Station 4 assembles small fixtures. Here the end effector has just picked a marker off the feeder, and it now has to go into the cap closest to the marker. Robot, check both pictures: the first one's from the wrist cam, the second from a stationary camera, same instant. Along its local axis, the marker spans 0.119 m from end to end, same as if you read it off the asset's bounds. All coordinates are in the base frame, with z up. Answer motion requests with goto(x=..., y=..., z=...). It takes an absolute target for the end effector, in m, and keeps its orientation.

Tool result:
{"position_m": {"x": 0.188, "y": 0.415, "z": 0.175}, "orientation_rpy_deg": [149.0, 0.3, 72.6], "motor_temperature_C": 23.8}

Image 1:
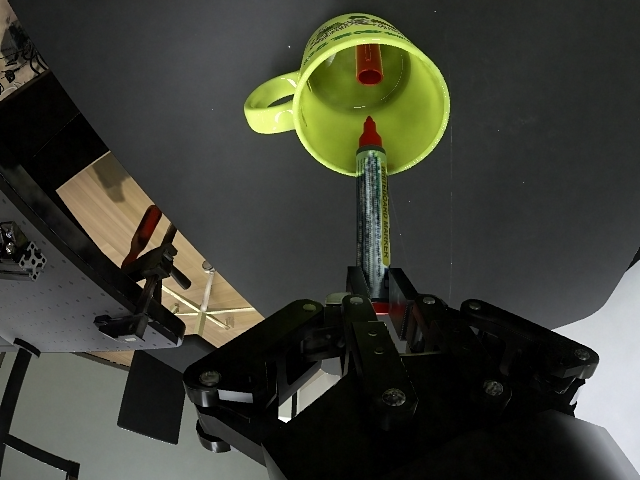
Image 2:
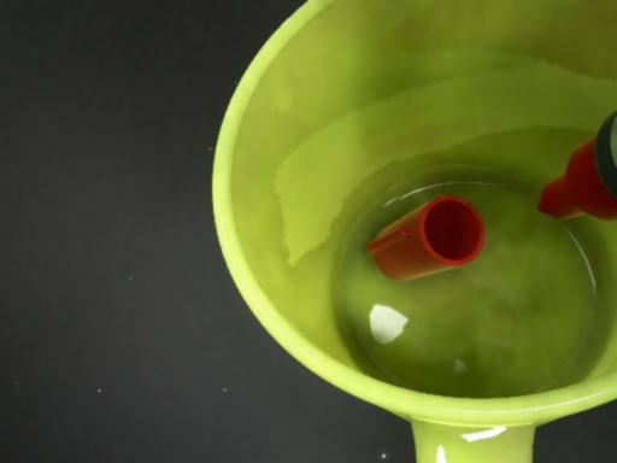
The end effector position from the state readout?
{"x": 0.188, "y": 0.415, "z": 0.175}
